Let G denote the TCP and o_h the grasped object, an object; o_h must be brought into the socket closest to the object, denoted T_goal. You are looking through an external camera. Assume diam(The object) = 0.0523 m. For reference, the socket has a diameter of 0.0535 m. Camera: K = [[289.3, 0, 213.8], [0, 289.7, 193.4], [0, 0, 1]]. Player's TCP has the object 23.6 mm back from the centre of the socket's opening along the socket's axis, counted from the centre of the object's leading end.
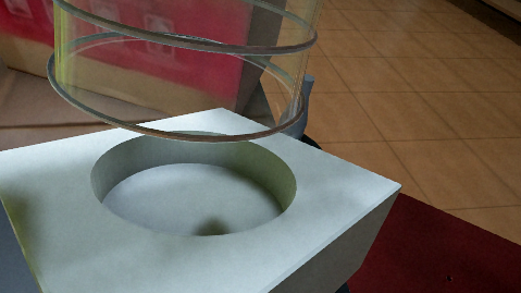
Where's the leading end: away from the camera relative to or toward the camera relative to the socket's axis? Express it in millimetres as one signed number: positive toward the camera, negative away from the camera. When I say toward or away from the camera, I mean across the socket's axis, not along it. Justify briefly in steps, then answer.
Leading end at (184, 78), socket at (196, 168)
Gap along the axis ≈ 23.6 mm
Pushed straight in, it lands at (183, 172)
Its miss has a component of 4.9 px toward the camera
Scale that way ≈ 1.86 px/mm
Offset = 4.9 / 1.86 = 2.6 mm
Answer: 2.6
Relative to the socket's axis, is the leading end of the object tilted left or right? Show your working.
Leading end at (184, 78)
10 mm back along its center line: (189, 26)
If it were straight, that would be at (185, 24)
The difference has a component of 4.2 px right
At about 5.15 px/mm, that's 4.2 / 5.15 = 0.8 mm
Its tail end leans asin(0.8 / 10) = 5° that way, so its leading end points left
Answer: Left
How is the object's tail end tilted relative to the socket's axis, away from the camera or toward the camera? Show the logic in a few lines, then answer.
If it were straight, the object would be seen about 77° from end-on
It's seen about 69° from end-on
Its tail end leans 77 - 69 = 8° toward the camera, so its leading end points away from the camera
Answer: Toward
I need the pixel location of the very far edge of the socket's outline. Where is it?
(196, 130)
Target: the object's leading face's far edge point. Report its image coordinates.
(189, 42)
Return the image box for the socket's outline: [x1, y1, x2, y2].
[90, 130, 296, 235]
